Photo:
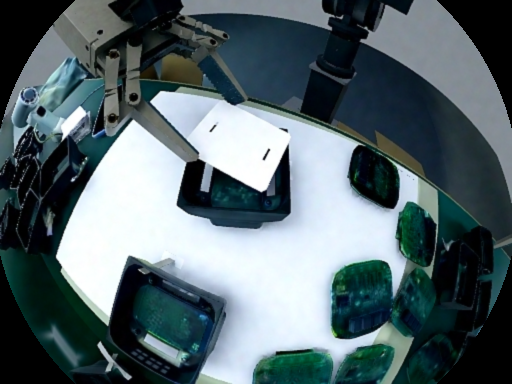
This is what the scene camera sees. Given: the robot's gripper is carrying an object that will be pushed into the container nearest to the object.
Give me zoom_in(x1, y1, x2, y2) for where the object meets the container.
zoom_in(130, 60, 320, 250)
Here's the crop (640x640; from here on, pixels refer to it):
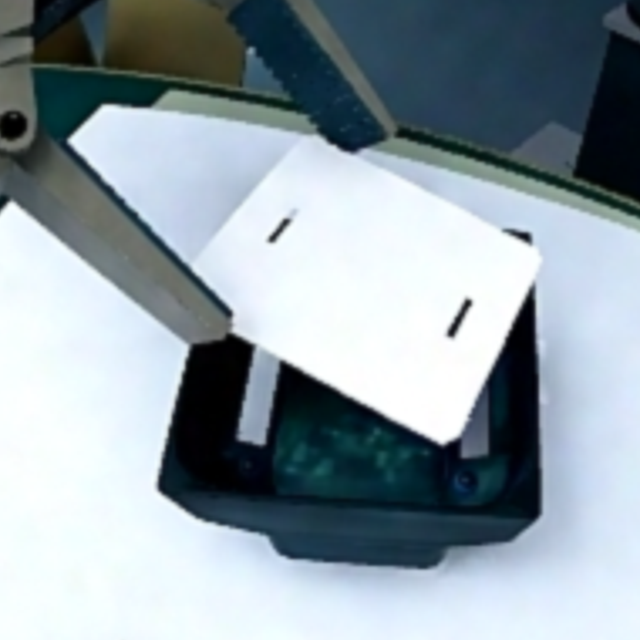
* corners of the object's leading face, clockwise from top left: (325,144), (524,246), (426,438), (189,310)
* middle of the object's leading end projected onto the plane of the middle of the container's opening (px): (371,294)
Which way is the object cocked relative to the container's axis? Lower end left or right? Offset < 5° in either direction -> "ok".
left
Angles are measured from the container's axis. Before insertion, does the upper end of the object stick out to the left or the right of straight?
right
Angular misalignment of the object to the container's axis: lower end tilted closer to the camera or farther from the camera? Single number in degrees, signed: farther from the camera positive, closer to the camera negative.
7
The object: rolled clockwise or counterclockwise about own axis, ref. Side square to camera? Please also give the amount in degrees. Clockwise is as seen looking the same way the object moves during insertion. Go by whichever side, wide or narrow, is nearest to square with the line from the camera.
clockwise, 15°
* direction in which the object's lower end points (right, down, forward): [-0.23, 0.30, 0.93]
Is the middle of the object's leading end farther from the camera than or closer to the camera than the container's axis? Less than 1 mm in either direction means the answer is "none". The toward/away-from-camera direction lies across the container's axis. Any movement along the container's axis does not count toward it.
farther
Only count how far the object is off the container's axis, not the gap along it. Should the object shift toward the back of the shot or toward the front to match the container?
Toward the front
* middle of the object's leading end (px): (369,271)
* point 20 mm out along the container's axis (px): (354,295)
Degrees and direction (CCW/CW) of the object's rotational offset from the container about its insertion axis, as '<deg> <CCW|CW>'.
22 CW
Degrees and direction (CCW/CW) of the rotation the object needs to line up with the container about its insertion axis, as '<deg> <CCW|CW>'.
22 CCW
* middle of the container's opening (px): (360,343)
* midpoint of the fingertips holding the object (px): (312,242)
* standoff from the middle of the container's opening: 10 mm
